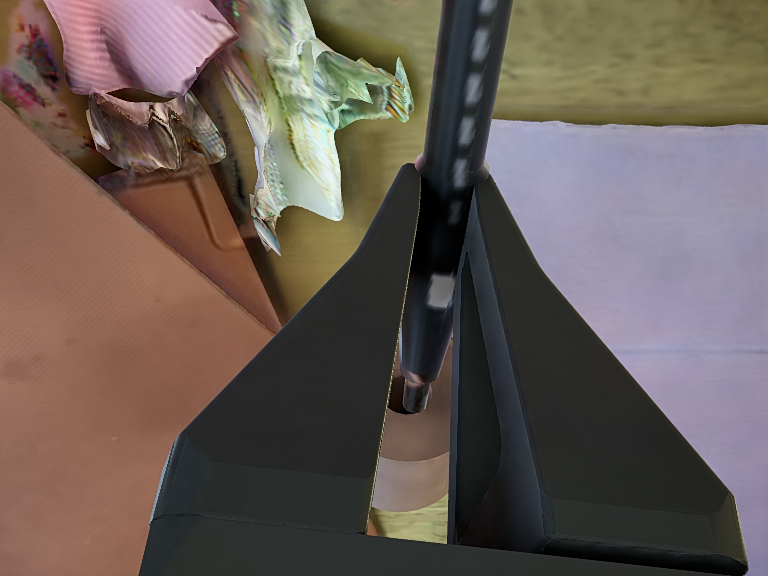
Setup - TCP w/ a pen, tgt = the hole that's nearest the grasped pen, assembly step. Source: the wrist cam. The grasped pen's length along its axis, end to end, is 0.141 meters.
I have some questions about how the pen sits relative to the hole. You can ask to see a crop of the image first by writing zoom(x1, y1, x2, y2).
zoom(320, 270, 550, 500)
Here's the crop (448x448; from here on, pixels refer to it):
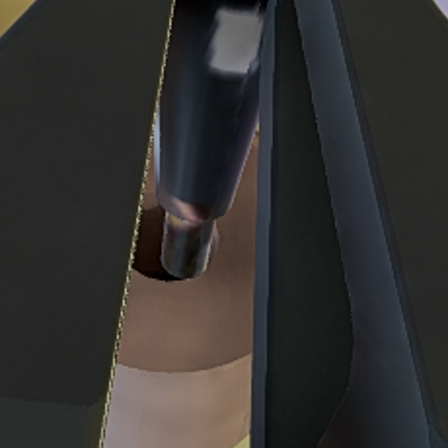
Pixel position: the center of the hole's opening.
(166, 235)
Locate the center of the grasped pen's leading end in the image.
(184, 261)
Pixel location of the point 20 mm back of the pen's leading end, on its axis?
(202, 142)
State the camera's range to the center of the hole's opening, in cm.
17.5 cm
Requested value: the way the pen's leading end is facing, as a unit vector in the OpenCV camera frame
[-0.07, 0.76, 0.65]
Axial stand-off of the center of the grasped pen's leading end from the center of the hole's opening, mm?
4.9 mm
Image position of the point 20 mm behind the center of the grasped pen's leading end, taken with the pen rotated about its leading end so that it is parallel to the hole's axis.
(200, 167)
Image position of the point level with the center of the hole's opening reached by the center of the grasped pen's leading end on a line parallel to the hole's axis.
(180, 281)
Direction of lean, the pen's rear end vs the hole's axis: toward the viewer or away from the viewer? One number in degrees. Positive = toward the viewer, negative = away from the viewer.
-10.2
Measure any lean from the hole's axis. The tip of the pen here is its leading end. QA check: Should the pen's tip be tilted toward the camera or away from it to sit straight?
The tip should be tilted 10.2° away from the camera.
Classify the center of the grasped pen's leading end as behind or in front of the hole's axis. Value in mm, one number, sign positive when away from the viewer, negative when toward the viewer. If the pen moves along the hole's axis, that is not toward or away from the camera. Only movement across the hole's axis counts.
-6.1
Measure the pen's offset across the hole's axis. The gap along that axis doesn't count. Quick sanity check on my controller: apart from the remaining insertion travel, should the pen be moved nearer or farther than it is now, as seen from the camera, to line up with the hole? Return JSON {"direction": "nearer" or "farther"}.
{"direction": "farther"}
